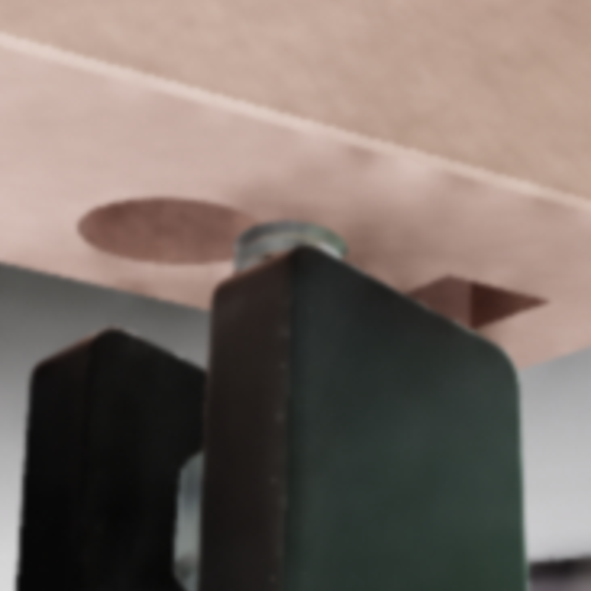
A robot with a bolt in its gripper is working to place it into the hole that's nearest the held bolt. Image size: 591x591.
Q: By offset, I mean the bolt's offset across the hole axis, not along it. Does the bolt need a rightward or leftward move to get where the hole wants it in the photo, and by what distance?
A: Leftward, 8.1 mm
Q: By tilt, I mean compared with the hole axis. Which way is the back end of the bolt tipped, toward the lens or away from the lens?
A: Toward the lens
